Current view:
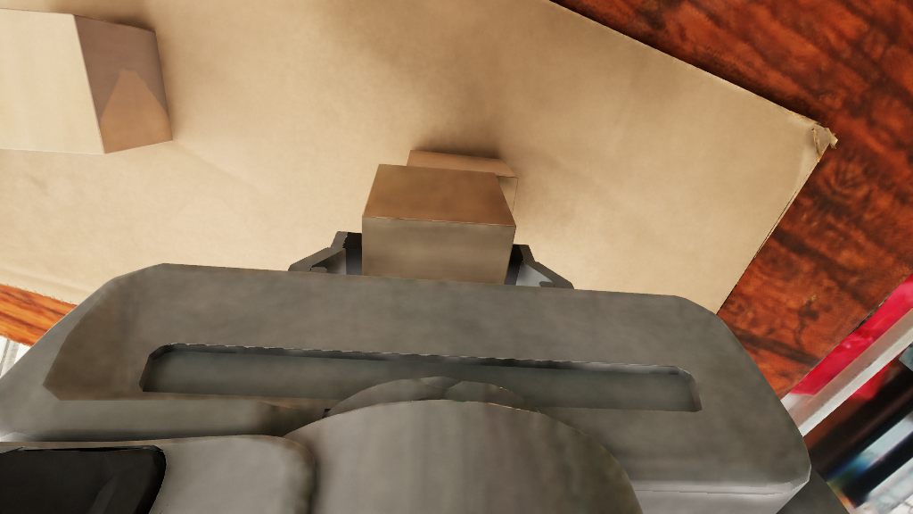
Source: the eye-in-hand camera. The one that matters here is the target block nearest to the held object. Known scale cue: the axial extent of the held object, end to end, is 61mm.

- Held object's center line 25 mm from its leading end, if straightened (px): [433, 236]
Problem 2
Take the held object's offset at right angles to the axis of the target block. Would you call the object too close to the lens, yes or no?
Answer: Yes
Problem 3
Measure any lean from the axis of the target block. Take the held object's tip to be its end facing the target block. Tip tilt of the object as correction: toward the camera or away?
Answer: As correction, the tip should be tilted 9.4° away from the camera.
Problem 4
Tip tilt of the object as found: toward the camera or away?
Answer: As found, the tip is tilted 9.4° toward the camera.
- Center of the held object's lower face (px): [432, 221]
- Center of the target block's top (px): [456, 224]
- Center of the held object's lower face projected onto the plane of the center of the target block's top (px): [432, 218]
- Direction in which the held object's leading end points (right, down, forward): [-0.06, -0.51, 0.86]
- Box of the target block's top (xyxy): [397, 165, 519, 277]
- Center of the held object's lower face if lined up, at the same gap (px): [457, 227]
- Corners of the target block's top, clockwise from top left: [404, 165], [519, 177], [502, 277], [397, 269]
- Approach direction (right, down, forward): [-0.06, -0.37, 0.93]
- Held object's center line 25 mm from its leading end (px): [433, 244]
